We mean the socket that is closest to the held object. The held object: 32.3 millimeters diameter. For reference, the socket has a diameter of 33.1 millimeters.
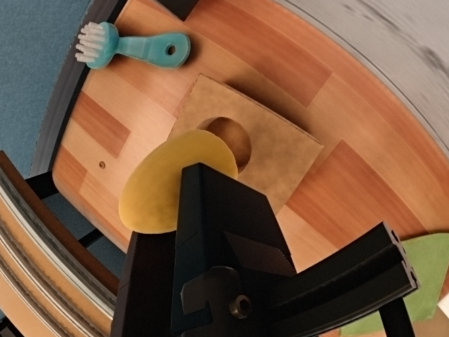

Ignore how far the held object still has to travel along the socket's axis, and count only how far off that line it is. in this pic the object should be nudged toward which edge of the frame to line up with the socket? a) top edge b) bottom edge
a

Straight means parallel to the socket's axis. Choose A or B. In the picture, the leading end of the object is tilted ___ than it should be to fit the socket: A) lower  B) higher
B

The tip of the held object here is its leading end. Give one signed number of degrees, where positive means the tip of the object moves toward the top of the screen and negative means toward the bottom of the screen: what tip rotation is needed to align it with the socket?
-6

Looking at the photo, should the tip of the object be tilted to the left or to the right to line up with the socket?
To the left.

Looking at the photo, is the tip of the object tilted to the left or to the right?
To the right.
